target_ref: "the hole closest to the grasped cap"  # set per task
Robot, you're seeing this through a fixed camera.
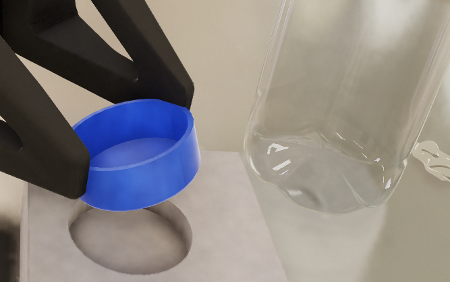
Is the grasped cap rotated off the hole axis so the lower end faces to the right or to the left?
Right
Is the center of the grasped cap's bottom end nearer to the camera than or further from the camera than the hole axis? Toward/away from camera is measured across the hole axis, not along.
Nearer
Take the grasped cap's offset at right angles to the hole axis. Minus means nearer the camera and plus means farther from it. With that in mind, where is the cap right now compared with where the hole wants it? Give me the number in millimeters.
-12.0 mm
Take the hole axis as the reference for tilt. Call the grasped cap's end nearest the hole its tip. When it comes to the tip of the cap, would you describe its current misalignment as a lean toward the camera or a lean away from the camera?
Toward
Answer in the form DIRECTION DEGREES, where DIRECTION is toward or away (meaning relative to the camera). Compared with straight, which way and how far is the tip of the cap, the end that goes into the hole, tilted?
toward 3
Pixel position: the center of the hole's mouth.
(130, 227)
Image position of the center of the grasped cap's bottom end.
(137, 174)
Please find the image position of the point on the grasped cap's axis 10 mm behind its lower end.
(127, 136)
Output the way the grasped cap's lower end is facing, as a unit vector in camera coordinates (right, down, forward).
[0.21, 0.89, 0.40]
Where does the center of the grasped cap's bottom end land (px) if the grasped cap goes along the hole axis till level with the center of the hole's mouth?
(120, 260)
